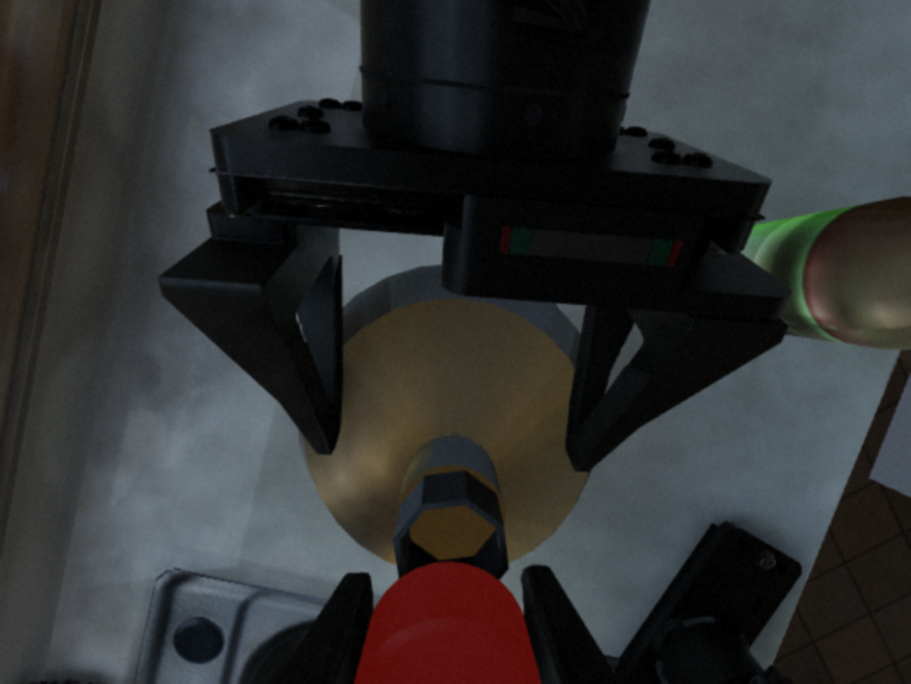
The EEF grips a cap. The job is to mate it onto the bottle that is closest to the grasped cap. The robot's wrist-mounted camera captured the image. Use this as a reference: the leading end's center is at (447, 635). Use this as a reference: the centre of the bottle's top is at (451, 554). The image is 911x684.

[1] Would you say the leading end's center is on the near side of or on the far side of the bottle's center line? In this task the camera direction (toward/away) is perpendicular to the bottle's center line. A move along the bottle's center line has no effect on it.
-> far side

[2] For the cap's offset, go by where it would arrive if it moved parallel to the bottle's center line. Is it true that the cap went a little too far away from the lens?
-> Yes

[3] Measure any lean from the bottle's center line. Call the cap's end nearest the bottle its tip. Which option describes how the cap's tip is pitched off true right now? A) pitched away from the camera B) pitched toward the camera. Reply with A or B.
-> A

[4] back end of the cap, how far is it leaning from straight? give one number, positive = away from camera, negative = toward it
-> -6°
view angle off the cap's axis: 33 degrees
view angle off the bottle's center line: 31 degrees
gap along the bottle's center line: 10.8 mm
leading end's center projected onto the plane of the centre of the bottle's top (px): (447, 600)
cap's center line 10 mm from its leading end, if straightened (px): (447, 676)
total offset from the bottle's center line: 11.0 mm
